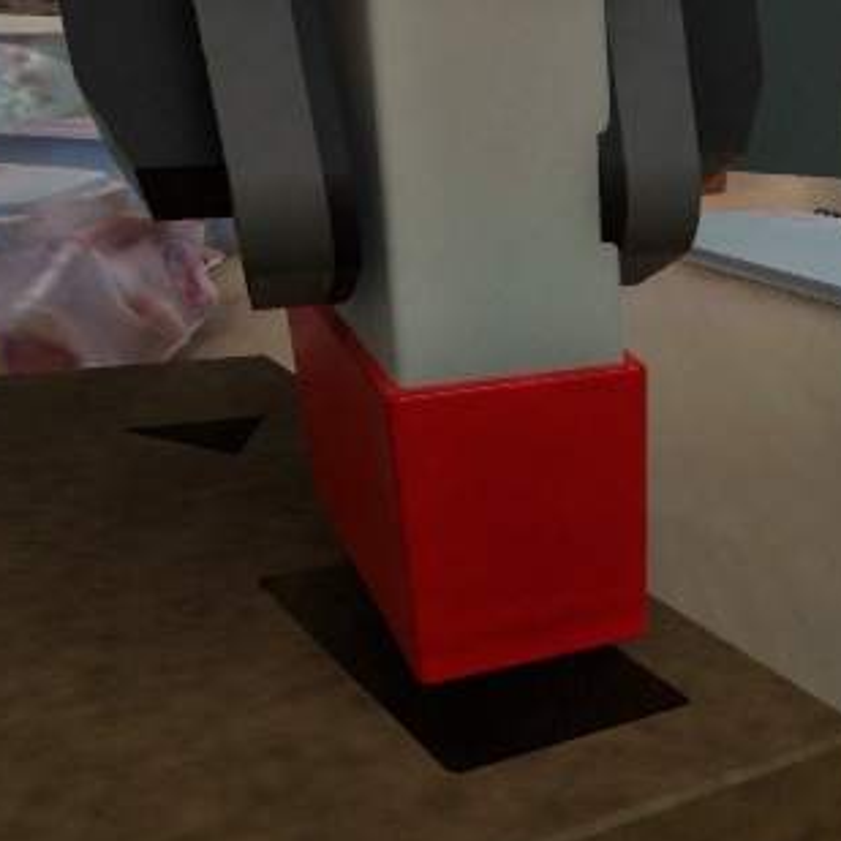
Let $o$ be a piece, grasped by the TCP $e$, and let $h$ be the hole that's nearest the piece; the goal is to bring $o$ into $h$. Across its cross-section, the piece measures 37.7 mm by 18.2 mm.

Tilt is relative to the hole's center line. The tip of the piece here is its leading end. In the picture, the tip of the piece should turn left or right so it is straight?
left
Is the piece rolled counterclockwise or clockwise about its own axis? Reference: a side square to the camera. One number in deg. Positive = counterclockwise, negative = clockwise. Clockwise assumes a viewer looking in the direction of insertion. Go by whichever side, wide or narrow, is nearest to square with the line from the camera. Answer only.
+14
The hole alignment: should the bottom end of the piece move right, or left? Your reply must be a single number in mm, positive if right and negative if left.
-1.0
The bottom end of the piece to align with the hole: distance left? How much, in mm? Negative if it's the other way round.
+1.0
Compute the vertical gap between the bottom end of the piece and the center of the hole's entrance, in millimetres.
4.6
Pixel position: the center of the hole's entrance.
(458, 636)
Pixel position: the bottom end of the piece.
(467, 556)
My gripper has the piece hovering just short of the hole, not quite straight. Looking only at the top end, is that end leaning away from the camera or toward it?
Toward the camera.
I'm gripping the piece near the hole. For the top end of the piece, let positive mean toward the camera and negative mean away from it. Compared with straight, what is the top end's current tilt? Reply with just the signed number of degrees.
5
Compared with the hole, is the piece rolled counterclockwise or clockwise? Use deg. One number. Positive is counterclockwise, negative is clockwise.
-10
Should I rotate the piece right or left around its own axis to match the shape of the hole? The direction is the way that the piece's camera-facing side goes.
Right
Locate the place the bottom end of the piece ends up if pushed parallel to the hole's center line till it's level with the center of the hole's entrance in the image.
(469, 605)
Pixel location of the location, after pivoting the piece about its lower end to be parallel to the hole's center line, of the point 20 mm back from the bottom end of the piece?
(457, 321)
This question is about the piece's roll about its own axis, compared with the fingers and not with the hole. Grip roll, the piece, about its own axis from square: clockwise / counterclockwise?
Counterclockwise
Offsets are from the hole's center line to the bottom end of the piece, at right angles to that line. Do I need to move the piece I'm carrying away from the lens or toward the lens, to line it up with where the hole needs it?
I need to move it toward the lens.
